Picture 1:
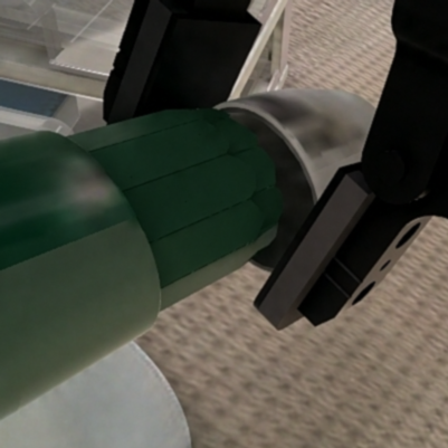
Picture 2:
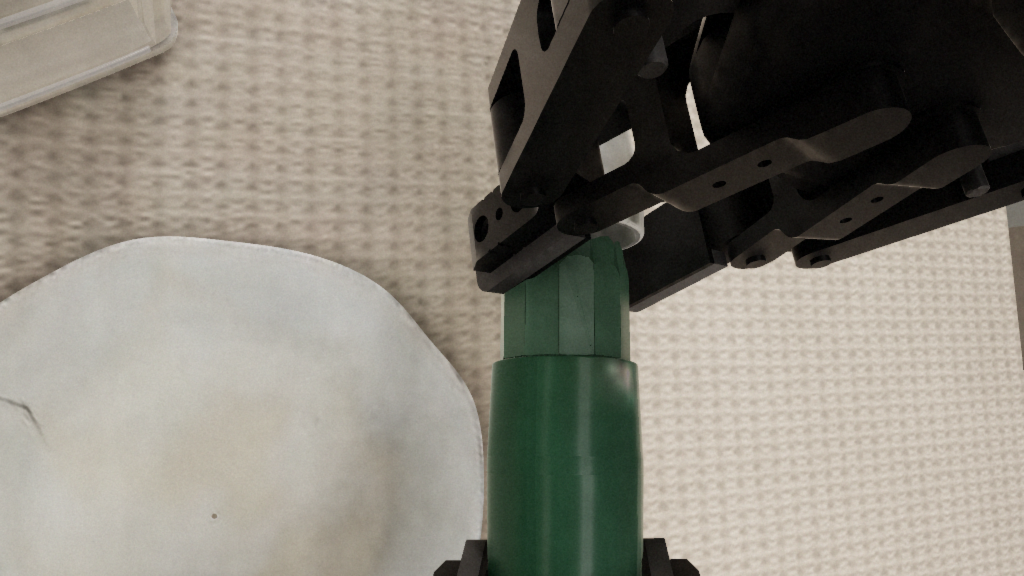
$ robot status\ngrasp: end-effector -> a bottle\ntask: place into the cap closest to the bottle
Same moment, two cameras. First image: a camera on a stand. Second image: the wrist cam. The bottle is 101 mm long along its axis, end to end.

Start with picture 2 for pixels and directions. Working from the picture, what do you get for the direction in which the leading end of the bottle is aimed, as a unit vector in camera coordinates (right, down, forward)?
[0.01, -0.98, 0.22]
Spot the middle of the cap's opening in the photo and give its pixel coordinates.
x=571, y=237
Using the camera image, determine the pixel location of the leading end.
x=564, y=246
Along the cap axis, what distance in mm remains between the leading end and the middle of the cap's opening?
3.5 mm
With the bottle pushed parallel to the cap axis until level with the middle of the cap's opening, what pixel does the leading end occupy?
x=564, y=233
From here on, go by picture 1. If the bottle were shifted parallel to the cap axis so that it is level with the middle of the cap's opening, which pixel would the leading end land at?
x=244, y=175
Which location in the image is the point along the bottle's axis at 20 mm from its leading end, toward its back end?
x=146, y=214
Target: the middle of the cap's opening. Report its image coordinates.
x=254, y=194
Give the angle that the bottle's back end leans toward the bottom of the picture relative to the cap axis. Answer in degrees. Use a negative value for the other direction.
0
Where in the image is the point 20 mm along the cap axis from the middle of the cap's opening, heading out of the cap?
x=175, y=229
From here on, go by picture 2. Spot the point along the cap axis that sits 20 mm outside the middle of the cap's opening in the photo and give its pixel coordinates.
x=571, y=310
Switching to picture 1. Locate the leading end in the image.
x=231, y=180
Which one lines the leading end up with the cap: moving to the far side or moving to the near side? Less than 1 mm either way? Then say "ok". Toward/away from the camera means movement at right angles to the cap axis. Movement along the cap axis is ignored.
ok
